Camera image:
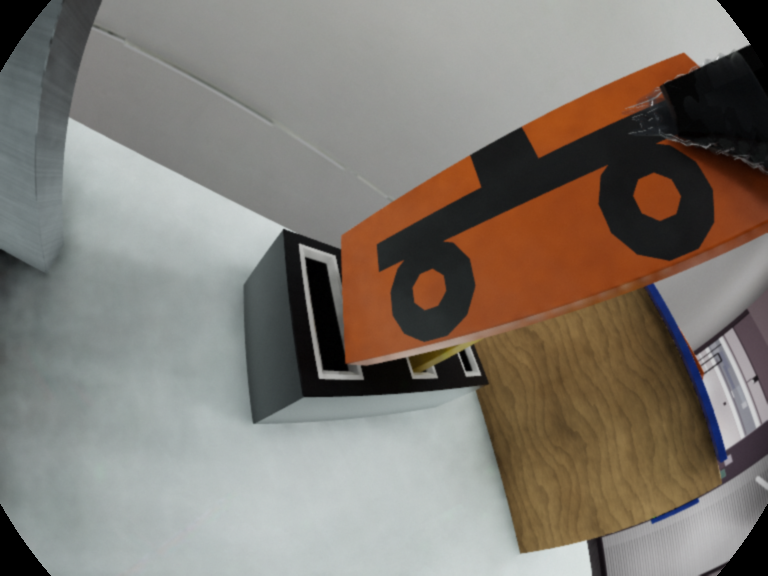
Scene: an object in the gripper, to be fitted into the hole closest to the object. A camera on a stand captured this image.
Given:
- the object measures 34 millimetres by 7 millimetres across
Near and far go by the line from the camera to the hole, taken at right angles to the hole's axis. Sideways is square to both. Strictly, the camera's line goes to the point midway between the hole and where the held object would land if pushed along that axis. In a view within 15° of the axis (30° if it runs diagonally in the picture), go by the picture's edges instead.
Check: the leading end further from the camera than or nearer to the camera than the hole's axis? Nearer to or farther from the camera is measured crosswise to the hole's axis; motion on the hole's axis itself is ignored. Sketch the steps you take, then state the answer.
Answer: Leading end at (352, 297), hole at (327, 307)
Gap along the axis ≈ 9.6 mm
Pushed straight in, it lands at (330, 315)
Its miss has a component of 3.4 px nearer to the camera
Scale that way ≈ 2.46 px/mm
Offset = 3.4 / 2.46 = 1.4 mm
Answer: nearer
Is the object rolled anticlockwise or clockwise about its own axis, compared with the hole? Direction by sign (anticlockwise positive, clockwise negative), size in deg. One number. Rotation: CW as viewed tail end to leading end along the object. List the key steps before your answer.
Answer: Across its leading end, its midline runs from (349, 239) to (356, 365)
Matched to the hole, that would run from (349, 239) to (356, 365)
So it's rolled about 0°
Answer: 0
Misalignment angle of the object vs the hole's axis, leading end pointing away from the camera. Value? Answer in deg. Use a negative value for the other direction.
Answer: 9
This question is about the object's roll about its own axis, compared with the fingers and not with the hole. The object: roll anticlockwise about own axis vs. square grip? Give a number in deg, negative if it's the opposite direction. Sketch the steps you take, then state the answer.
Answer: Across its leading end, its midline runs from (349, 239) to (356, 365)
Square in the fingers, that would run from (349, 238) to (357, 365)
So it's rolled about 1° clockwise
Answer: -1
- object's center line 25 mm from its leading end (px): (434, 260)
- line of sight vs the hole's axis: 48°
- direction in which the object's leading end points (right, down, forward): [-0.72, 0.31, 0.62]
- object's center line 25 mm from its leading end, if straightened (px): (426, 236)
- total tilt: 14°
